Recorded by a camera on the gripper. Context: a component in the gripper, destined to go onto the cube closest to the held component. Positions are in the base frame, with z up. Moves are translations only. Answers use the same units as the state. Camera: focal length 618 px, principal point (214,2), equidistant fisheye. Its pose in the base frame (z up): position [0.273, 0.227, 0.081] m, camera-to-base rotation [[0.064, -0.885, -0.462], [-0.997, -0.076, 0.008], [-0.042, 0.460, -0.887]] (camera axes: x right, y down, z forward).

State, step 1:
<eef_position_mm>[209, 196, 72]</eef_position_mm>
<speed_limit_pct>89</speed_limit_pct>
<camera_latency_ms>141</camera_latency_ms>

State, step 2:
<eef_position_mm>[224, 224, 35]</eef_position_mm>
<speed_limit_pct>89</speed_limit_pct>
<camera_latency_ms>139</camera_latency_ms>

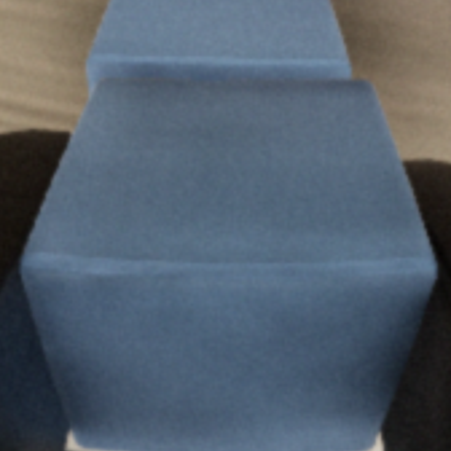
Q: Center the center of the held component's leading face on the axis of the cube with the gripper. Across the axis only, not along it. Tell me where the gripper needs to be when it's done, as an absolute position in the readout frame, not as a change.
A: [224, 226, 35]
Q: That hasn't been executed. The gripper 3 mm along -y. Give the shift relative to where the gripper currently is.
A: [0, -3, 0]
